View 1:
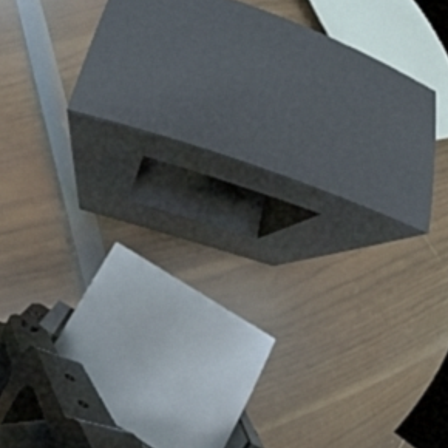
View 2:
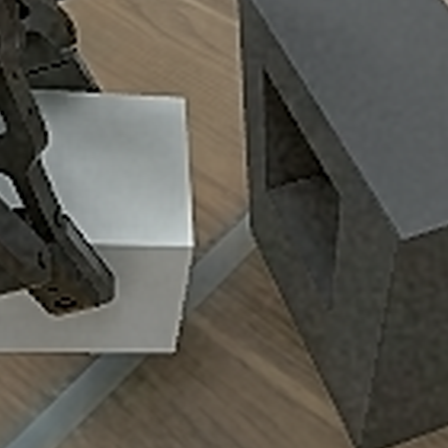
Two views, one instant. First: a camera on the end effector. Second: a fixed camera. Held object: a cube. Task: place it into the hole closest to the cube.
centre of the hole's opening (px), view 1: [211, 205]
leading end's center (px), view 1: [172, 306]
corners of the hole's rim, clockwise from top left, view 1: [143, 155], [321, 214], [256, 239], [127, 199]
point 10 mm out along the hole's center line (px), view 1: [206, 228]
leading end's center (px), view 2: [179, 228]
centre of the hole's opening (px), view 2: [297, 193]
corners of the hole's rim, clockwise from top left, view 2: [262, 65], [340, 196], [330, 314], [266, 190]
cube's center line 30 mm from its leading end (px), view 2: [95, 225]
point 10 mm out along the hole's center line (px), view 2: [271, 201]
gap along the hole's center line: 4.38 cm
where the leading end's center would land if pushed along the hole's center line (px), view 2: [292, 193]
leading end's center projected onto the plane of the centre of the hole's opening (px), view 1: [198, 204]
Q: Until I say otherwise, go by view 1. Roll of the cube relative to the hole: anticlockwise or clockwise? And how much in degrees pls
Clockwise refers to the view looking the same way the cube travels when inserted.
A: clockwise, 3°
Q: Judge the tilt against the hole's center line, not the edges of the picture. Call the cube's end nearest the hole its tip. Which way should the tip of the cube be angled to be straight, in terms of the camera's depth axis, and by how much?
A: Toward the camera, 14°
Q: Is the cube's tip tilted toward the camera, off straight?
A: No.
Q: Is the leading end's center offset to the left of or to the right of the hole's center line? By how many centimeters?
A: left, 0.54 cm
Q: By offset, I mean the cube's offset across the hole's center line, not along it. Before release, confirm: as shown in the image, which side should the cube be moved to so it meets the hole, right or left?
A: Right
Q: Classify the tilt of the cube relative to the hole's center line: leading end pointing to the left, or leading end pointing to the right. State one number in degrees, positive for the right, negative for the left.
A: 12
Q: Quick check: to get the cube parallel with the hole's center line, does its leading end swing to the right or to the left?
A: left
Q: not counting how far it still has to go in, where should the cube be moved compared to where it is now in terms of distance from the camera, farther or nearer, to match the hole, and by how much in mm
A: nearer, 4.1 mm
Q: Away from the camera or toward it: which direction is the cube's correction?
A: Toward the camera.
